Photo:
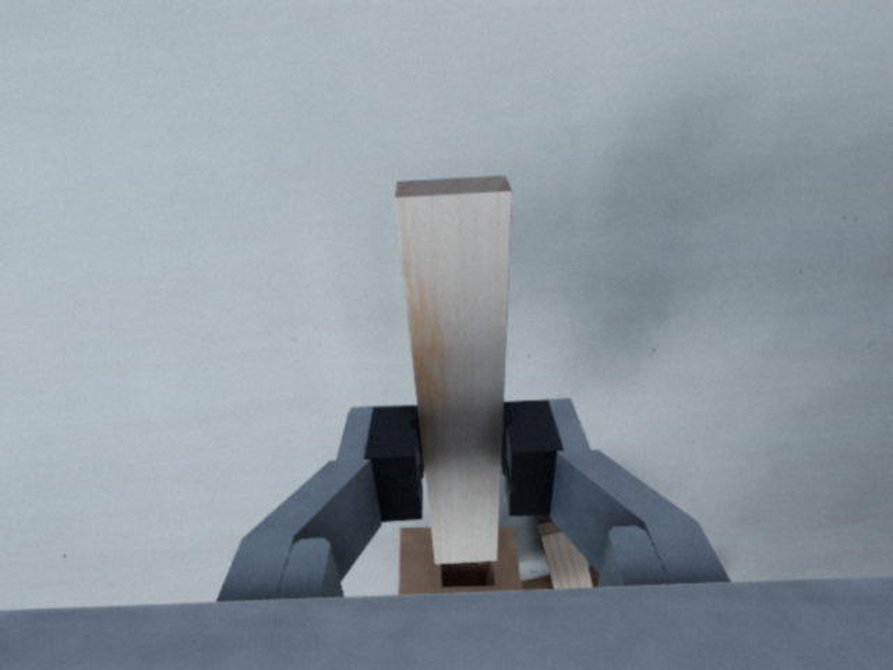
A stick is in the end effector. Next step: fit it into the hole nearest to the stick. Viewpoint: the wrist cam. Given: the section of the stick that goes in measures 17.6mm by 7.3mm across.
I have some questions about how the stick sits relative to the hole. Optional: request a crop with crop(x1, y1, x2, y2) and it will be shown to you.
crop(280, 360, 590, 670)
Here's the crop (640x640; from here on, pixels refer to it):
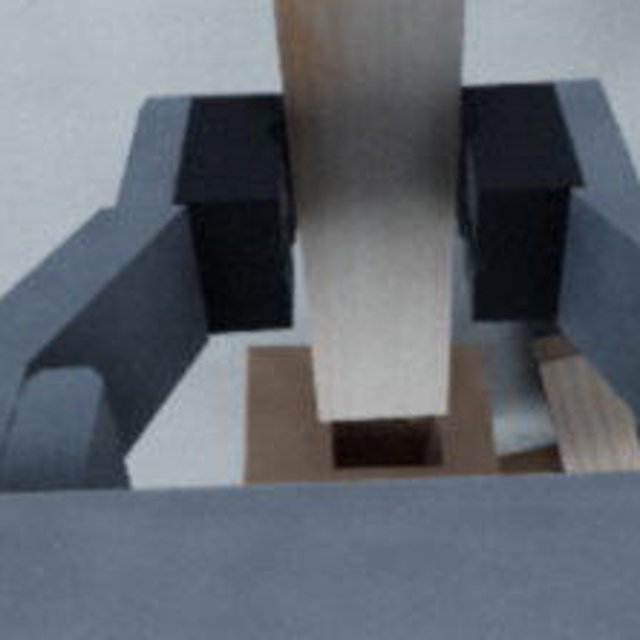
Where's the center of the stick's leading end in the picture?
(381, 393)
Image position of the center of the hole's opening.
(387, 441)
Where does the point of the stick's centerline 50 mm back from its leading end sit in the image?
(374, 150)
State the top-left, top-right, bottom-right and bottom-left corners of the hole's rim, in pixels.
(331, 416), (438, 414), (443, 466), (333, 469)
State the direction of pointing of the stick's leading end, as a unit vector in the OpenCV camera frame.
[0.04, 0.80, 0.60]
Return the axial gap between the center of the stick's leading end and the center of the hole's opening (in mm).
37.2 mm
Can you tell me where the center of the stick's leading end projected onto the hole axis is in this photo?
(413, 353)
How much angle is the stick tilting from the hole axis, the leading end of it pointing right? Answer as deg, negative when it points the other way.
9
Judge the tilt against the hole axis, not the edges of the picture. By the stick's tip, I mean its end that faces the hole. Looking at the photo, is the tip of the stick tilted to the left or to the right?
To the right.
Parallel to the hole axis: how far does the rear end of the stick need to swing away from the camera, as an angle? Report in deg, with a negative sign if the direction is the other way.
-6
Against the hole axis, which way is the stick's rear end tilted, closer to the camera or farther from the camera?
farther
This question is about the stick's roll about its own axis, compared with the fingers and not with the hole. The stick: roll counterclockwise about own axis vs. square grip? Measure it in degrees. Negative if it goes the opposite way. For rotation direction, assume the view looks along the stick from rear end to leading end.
1
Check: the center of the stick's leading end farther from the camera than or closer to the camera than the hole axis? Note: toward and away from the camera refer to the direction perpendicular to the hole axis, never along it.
closer
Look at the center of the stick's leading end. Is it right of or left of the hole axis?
left
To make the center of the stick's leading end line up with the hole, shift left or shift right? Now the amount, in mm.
right, 2.7 mm
